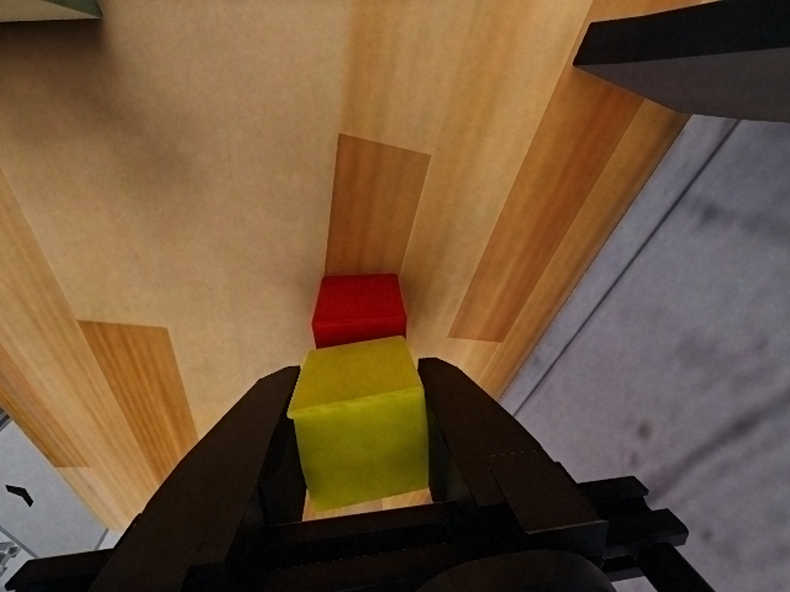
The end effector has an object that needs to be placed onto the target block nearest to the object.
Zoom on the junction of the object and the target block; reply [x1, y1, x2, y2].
[180, 230, 490, 540]
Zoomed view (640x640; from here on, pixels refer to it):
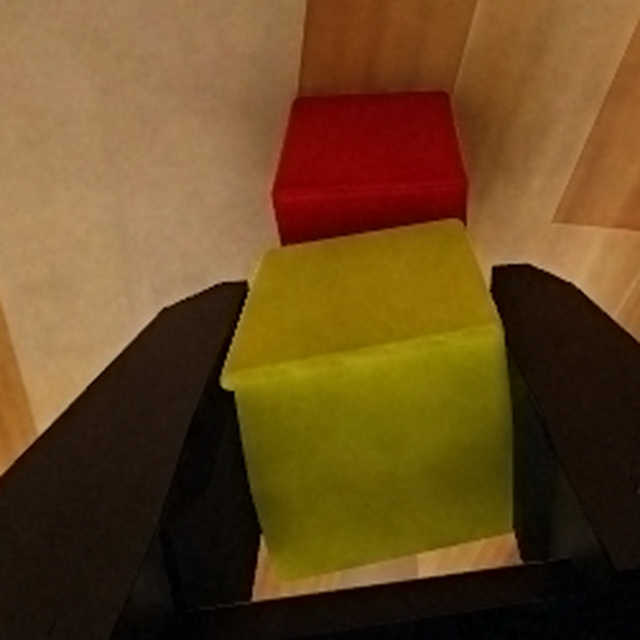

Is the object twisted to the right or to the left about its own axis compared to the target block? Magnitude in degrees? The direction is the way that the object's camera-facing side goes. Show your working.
Across its leading end, its midline runs from (280, 331) to (471, 297)
Matched to the target block, that would run from (279, 324) to (471, 304)
So it's rolled about 5° to the left
Answer: left, 5°

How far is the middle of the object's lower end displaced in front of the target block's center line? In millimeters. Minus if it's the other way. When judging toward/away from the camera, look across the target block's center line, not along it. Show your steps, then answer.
Leading end at (377, 314), target block at (376, 258)
Gap along the axis ≈ 7.7 mm
Pushed straight on, it lands at (376, 277)
Its miss has a component of 18.6 px away from the viewer
Scale that way ≈ 4.19 px/mm
Offset = 18.6 / 4.19 = 4.4 mm
Answer: -4.4

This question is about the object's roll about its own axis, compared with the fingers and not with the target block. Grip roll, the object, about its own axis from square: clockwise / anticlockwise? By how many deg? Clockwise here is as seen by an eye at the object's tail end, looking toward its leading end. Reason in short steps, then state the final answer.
Across its leading end, its midline runs from (280, 331) to (471, 297)
Square in the fingers, that would run from (279, 323) to (471, 305)
So it's rolled about 6° anticlockwise
Answer: anticlockwise, 6°

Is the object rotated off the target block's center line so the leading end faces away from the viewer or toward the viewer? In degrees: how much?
away, 18°

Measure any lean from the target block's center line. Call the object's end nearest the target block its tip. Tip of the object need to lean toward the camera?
Yes

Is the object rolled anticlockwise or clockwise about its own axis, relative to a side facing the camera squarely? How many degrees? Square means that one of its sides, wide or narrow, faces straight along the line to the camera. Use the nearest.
anticlockwise, 6°
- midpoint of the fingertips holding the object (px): (379, 339)
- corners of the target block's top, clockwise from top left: (268, 195), (470, 183), (463, 309), (295, 323)
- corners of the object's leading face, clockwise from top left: (260, 247), (461, 213), (480, 373), (299, 408)
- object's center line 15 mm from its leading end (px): (380, 378)
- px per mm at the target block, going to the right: 6.2
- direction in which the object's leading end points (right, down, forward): [-0.13, -0.28, 0.95]
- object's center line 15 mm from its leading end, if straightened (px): (379, 403)
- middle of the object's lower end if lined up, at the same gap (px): (377, 295)
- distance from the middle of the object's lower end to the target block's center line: 4.4 mm
